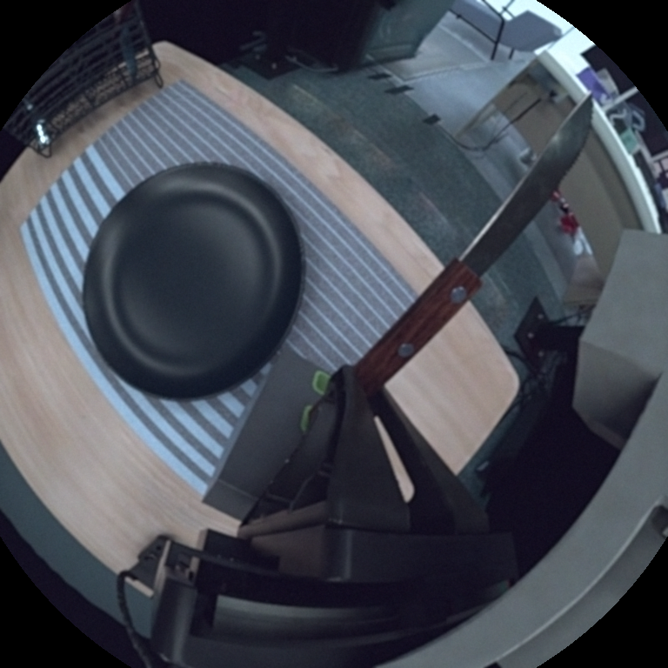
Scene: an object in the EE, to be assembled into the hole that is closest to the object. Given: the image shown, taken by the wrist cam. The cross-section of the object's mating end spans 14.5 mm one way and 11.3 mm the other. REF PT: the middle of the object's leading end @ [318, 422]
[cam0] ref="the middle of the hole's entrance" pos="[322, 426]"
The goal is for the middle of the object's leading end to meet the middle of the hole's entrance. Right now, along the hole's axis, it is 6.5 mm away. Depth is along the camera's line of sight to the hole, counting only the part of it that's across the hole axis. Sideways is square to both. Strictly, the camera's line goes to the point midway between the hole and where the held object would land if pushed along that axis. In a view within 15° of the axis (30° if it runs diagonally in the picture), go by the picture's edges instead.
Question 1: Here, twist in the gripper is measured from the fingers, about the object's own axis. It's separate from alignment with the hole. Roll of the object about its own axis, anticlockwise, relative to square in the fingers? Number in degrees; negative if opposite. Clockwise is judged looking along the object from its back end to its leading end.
5
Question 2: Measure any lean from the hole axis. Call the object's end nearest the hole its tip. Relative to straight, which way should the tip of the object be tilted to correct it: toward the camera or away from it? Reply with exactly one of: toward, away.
toward
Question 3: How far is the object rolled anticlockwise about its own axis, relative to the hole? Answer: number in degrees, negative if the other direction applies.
13
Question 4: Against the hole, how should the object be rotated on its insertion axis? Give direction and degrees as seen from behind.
Clockwise 13°
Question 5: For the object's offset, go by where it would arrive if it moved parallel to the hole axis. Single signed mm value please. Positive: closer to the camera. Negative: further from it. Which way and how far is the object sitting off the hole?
7
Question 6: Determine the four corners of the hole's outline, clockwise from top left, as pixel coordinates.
[309, 406], [339, 423], [336, 445], [303, 429]
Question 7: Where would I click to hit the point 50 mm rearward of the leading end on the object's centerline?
[382, 362]
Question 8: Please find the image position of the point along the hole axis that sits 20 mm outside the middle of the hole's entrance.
[343, 405]
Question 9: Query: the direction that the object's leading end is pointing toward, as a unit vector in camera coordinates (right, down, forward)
[-0.54, 0.67, 0.52]
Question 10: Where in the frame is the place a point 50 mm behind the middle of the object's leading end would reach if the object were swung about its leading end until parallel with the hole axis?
[381, 356]
